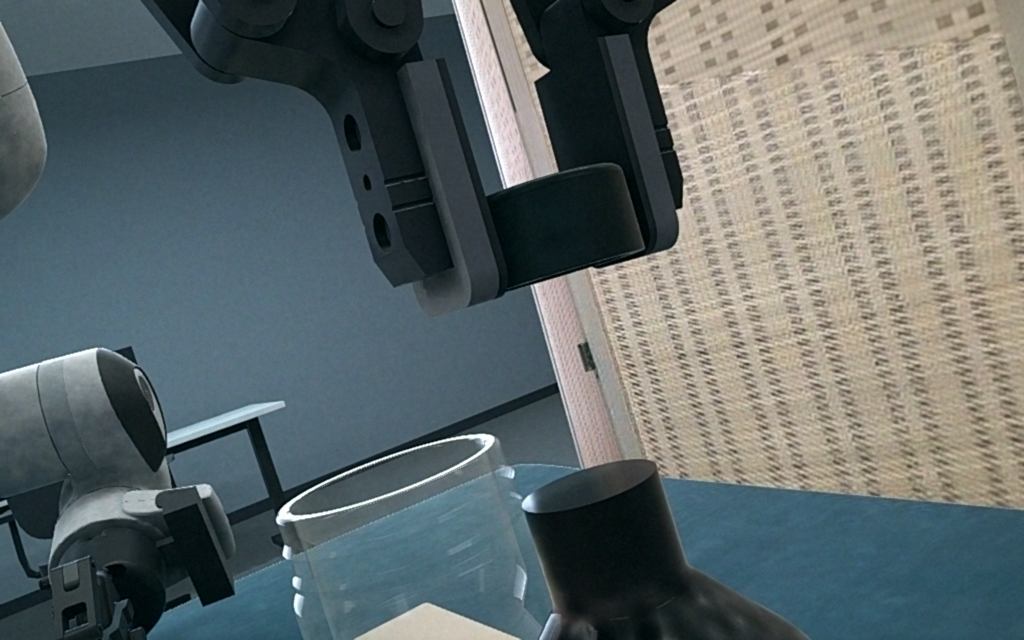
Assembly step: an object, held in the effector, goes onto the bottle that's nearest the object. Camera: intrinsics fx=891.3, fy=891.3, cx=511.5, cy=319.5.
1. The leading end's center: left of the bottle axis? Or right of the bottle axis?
Right
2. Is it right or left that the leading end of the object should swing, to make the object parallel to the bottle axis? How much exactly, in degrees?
Right, 1 degree
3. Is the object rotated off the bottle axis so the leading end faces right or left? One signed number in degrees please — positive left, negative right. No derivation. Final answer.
1
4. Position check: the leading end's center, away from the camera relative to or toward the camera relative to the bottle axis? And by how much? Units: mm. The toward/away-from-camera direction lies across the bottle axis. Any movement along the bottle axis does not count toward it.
Away, 1 mm
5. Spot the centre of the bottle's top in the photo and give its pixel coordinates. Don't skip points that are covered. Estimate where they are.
(588, 484)
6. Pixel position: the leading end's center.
(560, 274)
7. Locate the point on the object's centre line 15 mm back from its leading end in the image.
(535, 189)
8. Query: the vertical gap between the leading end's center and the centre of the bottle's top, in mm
36 mm
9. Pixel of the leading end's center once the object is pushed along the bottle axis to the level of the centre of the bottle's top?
(623, 472)
